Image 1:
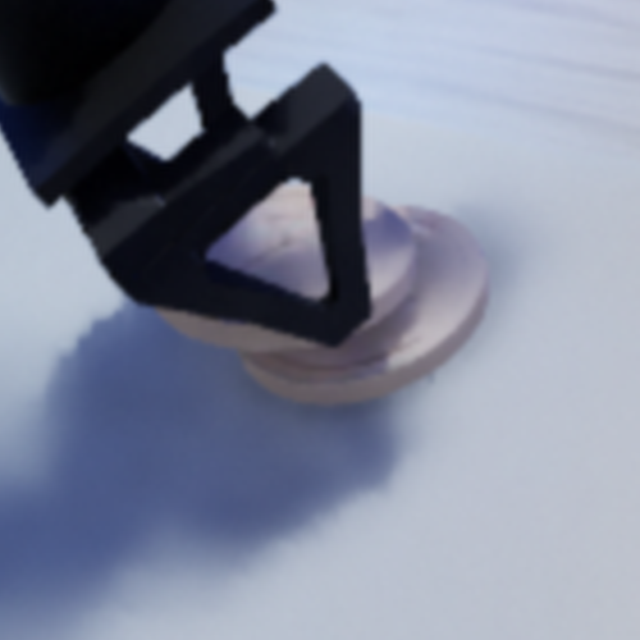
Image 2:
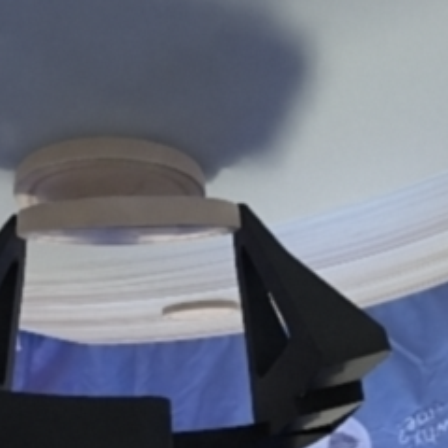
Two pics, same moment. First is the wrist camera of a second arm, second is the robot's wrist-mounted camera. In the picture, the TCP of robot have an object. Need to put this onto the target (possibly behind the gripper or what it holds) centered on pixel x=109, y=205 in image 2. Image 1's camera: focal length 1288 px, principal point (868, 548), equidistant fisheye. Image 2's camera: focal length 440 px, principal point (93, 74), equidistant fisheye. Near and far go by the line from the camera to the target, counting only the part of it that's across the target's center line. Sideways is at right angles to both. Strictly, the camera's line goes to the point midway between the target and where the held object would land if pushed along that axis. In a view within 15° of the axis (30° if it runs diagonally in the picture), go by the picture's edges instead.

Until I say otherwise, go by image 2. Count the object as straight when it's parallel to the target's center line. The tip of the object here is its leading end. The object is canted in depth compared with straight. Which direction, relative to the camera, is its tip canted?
Toward the camera
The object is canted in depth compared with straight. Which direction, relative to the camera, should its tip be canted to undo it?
Away from the camera
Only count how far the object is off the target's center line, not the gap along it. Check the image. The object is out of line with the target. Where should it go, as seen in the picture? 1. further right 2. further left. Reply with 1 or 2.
2
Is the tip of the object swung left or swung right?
It's swung left.
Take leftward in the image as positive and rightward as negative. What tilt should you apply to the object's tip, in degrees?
-2°
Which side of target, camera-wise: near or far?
Near.
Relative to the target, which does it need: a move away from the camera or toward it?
away
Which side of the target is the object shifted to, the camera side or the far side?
The camera side, 18 mm.
